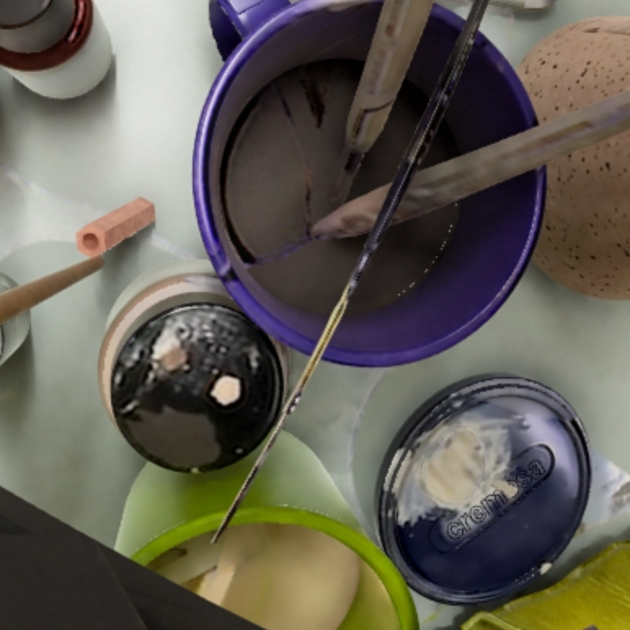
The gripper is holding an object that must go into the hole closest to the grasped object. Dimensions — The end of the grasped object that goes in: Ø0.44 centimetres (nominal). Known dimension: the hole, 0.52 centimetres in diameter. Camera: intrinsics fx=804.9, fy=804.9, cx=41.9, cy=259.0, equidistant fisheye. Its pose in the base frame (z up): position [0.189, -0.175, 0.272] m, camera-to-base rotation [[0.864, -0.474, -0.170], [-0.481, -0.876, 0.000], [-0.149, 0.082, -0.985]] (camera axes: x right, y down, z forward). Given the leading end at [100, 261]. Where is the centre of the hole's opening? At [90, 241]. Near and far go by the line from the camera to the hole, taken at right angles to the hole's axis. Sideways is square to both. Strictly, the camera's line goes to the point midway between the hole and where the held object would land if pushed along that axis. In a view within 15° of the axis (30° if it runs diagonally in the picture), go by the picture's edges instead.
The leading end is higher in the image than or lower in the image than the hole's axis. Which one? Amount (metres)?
0.006 m lower

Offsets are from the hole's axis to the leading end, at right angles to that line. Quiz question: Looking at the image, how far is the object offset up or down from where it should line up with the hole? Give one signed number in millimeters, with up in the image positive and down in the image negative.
-6 mm

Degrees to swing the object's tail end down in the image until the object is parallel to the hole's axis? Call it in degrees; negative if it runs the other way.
3

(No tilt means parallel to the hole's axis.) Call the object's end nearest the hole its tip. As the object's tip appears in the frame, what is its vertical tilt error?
Tip tilted down

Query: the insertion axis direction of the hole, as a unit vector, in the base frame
[0.38, 0.00, -0.92]

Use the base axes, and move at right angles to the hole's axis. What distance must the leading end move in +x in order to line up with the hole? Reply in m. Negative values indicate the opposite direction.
0.000

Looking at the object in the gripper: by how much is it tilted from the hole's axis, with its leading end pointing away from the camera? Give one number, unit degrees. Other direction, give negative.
9

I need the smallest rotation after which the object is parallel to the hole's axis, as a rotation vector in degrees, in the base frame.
[3, -9, 1]

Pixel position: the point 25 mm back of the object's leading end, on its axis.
[70, 275]

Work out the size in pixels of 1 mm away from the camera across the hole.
3.1

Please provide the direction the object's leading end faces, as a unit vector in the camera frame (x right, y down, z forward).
[0.38, -0.14, 0.92]

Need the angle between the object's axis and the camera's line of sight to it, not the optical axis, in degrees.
20

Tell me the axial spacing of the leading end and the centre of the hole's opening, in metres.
0.001

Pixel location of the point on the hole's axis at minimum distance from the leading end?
[88, 242]

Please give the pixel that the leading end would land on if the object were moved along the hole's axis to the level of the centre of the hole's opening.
[102, 260]
